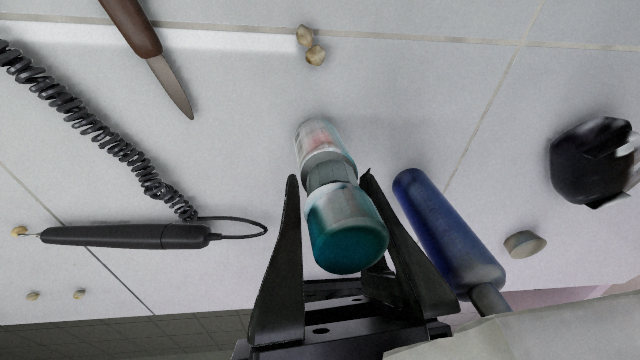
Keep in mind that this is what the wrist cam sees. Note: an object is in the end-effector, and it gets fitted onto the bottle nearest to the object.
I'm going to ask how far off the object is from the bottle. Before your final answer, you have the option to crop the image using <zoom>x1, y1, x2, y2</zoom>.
<zoom>270, 130, 410, 270</zoom>
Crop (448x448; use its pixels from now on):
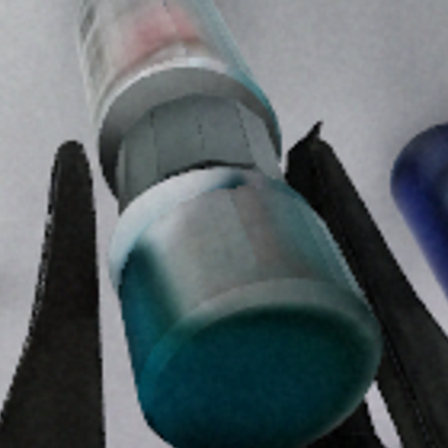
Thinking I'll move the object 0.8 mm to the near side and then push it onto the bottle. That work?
No. Tilt the object's tail end 3 degrees left and 3 degrees to the near side, pivoting on its leading end. Then make that move, and slide it straight on.
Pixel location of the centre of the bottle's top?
(209, 230)
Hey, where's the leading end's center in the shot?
(215, 267)
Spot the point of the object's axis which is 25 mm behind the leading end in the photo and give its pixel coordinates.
(251, 403)
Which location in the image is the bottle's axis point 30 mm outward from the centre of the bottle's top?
(240, 379)
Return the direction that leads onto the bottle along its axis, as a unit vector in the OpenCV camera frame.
[-0.08, -0.60, 0.79]
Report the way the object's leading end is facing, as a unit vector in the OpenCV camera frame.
[-0.14, -0.63, 0.77]
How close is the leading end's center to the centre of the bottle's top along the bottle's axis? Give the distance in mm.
7.9 mm
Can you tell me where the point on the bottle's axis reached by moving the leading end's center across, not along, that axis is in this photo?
(216, 263)
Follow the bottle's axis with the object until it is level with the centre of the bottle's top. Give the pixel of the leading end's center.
(208, 234)
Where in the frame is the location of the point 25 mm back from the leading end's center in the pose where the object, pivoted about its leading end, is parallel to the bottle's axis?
(242, 401)
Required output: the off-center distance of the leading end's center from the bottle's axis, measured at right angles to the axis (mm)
0.8 mm
